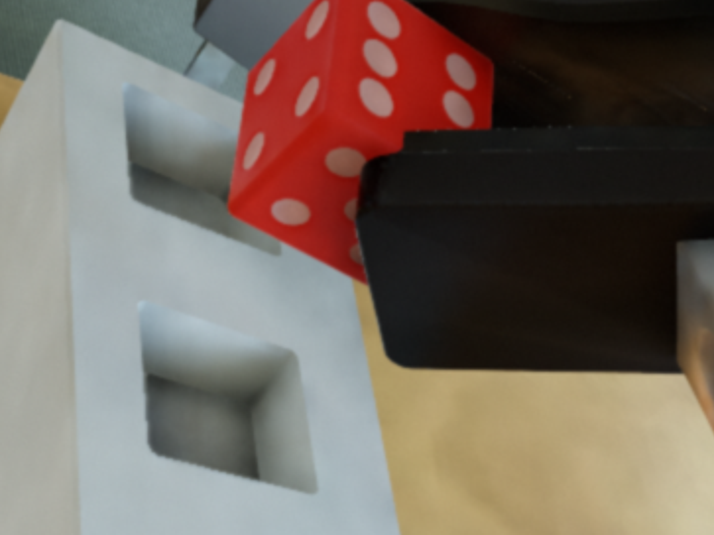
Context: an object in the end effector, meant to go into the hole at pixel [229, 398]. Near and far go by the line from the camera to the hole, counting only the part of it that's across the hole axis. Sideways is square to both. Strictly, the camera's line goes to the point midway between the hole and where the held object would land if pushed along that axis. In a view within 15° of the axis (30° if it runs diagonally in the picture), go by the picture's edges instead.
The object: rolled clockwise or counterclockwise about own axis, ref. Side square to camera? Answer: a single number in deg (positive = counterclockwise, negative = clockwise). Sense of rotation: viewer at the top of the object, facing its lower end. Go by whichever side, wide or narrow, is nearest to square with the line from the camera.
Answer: 30.1
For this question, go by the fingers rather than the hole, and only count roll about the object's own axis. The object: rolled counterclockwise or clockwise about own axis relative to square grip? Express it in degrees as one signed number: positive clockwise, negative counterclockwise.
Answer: -1.0
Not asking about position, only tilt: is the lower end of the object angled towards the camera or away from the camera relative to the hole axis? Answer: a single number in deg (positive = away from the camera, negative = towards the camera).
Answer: 11.1
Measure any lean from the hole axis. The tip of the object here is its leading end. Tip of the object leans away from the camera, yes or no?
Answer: Yes
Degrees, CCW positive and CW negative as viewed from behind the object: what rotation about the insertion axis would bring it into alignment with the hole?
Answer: 6.7°
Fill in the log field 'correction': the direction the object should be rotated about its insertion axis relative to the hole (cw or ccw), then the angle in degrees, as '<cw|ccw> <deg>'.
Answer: ccw 6.7
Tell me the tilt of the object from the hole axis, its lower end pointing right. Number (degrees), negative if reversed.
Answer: -7.0
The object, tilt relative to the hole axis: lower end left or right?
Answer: left
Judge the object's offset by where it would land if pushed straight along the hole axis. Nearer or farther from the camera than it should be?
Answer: farther
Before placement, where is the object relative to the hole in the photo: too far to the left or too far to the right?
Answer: It's too far to the left.
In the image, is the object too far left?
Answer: Yes
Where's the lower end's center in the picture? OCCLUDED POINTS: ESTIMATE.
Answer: [310, 184]
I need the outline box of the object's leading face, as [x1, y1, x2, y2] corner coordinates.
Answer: [222, 71, 387, 294]
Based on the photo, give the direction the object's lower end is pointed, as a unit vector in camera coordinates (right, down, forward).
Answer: [-0.61, 0.26, 0.75]
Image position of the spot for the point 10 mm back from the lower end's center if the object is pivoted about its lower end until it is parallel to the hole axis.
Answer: [379, 97]
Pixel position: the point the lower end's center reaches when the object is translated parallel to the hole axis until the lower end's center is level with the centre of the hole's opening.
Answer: [215, 303]
